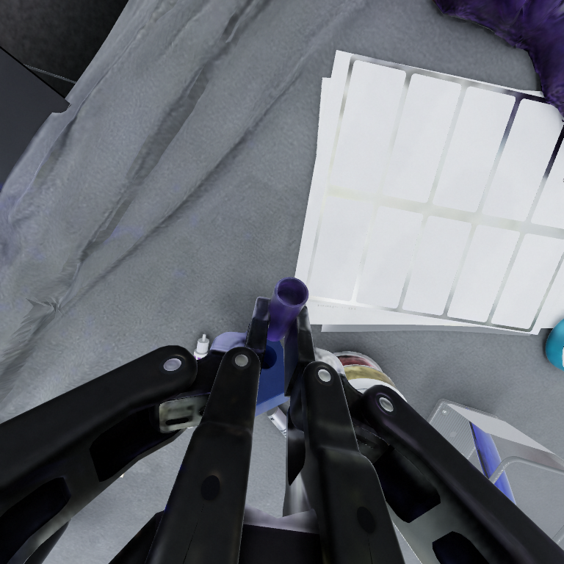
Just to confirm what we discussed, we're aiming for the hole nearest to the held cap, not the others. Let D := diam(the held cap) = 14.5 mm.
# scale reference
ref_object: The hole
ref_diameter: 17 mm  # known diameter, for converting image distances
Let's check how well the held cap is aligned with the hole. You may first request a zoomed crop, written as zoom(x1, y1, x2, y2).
zoom(210, 240, 370, 400)
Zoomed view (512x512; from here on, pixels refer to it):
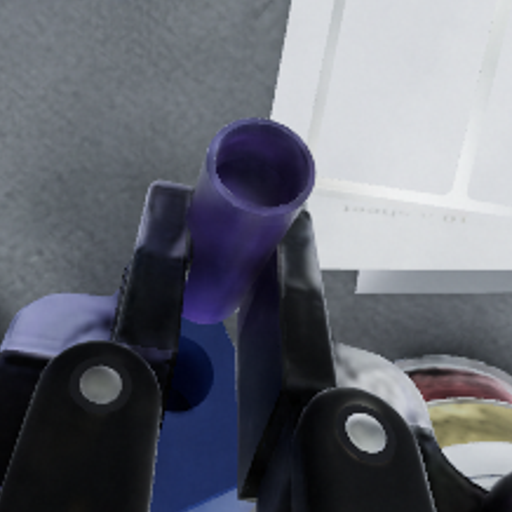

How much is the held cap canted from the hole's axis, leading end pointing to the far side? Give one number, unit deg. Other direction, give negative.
11.2

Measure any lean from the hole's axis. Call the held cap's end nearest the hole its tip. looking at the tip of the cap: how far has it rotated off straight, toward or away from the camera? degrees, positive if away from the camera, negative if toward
+11.2°

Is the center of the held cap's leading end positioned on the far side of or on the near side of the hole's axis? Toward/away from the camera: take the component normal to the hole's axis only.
far side

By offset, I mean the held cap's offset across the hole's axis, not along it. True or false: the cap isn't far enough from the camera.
False
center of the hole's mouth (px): (175, 372)
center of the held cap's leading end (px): (204, 284)
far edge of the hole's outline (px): (186, 337)
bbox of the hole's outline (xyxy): [135, 335, 213, 412]
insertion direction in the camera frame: [-0.20, 0.68, 0.70]
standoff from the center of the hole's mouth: 33.1 mm
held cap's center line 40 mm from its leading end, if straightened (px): (255, 135)
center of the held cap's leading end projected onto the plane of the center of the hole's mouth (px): (178, 363)
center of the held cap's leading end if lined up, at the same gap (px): (201, 294)
